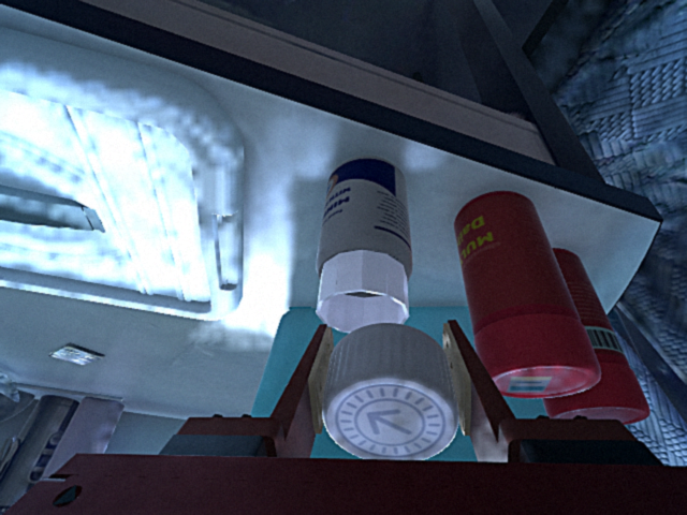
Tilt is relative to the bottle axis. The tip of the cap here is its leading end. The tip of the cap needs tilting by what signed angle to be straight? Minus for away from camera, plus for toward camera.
+25°
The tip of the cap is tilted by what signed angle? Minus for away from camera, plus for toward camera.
-25°
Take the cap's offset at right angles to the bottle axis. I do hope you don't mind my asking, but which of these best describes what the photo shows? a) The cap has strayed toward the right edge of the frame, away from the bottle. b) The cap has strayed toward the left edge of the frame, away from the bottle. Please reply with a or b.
a
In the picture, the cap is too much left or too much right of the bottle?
Too much right
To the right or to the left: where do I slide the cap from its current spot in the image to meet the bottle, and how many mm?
To the left, 11.1 mm
